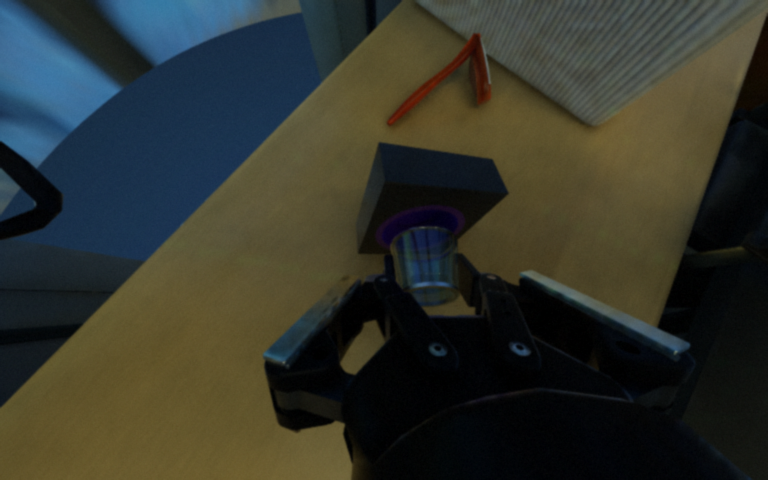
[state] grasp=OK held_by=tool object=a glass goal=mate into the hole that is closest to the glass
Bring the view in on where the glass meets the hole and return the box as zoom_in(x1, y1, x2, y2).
zoom_in(320, 190, 470, 340)
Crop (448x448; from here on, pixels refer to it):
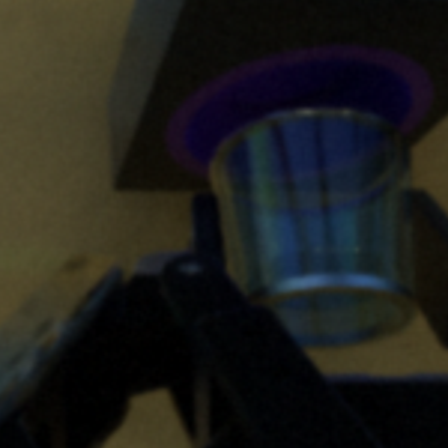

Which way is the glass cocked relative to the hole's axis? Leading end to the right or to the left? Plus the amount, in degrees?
right, 5°

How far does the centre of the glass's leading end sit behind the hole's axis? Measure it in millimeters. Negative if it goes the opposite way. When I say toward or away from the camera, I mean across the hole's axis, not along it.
9

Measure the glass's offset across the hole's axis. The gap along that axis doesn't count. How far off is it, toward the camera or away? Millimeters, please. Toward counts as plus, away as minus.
-9 mm

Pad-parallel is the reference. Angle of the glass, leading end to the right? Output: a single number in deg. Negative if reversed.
1

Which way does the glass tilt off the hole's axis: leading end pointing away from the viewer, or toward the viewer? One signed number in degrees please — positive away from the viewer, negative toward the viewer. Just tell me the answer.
8
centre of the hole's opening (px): (297, 126)
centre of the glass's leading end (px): (308, 166)
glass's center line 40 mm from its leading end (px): (326, 321)
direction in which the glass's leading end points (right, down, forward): [0.00, -0.82, 0.57]
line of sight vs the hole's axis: 62°
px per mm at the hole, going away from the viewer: 1.9
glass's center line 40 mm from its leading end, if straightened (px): (343, 326)
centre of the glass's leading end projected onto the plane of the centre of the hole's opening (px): (303, 142)
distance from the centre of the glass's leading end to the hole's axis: 9 mm
